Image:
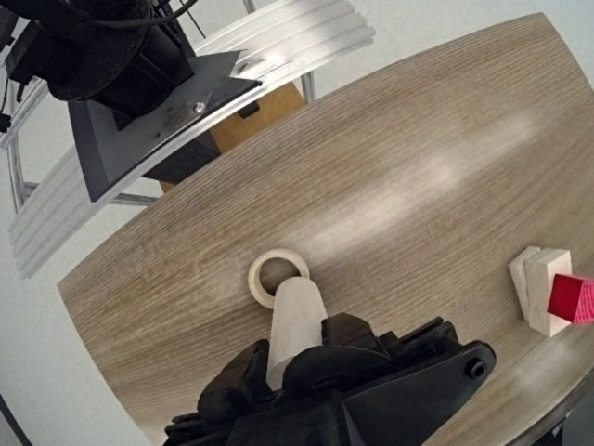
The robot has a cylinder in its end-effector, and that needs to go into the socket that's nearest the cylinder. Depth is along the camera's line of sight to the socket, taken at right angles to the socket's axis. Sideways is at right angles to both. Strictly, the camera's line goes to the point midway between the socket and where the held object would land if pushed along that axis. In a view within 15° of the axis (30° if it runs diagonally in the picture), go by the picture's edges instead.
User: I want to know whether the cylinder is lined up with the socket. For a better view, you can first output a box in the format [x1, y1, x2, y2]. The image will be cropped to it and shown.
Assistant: [230, 240, 380, 390]
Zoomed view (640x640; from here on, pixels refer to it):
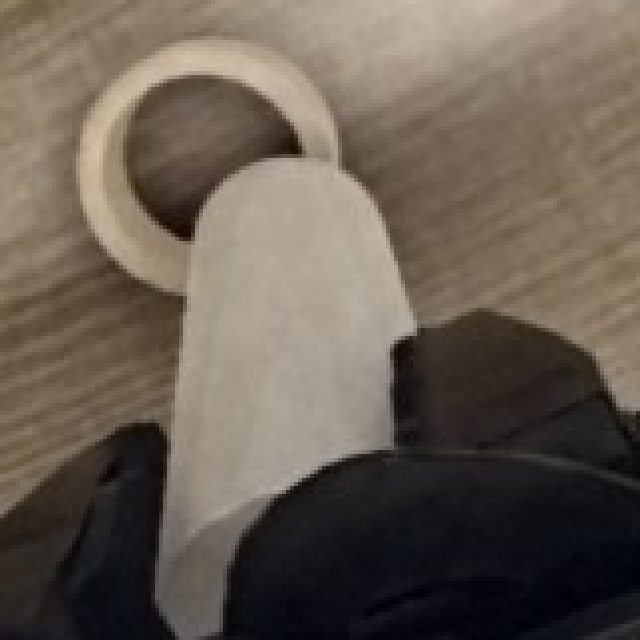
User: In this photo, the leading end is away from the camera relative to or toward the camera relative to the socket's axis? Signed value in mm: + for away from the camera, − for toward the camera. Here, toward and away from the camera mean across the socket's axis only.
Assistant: 3.0
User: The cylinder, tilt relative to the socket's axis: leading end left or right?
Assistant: left
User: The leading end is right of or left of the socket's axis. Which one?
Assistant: right
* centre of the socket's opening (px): (203, 176)
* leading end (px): (289, 245)
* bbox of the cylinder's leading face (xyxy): [194, 156, 384, 330]
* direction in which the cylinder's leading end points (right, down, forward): [-0.03, -0.10, 0.99]
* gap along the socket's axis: 2.7 mm
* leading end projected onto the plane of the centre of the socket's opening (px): (290, 241)
